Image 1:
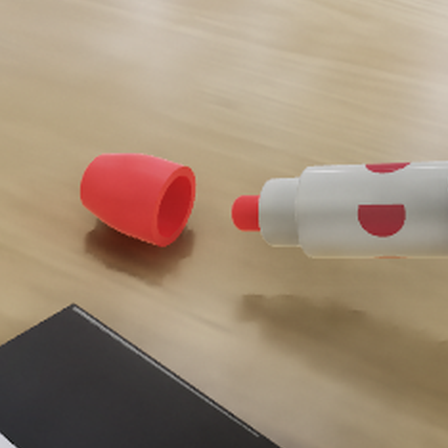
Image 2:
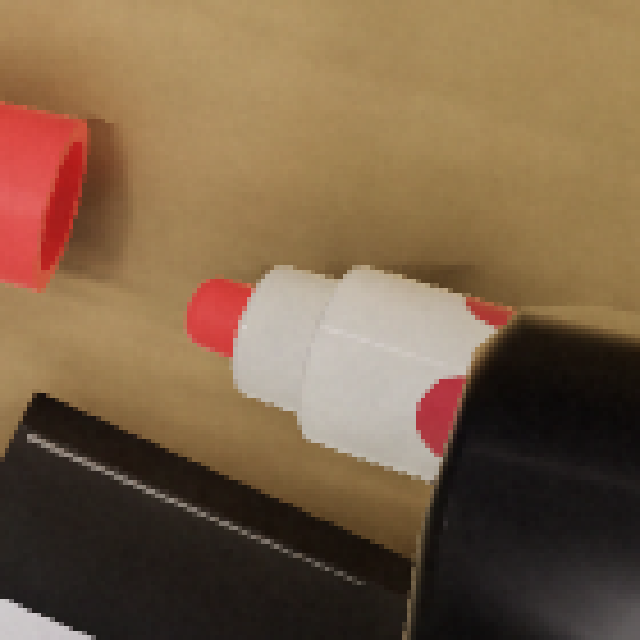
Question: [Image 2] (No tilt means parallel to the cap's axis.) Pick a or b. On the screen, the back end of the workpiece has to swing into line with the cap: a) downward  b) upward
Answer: b
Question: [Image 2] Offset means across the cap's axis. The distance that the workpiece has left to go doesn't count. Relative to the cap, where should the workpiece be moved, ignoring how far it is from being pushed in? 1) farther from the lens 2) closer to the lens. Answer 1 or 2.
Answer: 1
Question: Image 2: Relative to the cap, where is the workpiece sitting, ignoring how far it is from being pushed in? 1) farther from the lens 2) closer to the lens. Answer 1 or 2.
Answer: 2
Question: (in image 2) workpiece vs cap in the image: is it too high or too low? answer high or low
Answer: low
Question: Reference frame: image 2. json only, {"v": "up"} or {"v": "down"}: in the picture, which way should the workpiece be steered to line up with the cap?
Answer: {"v": "up"}
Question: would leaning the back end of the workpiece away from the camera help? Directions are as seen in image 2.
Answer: yes
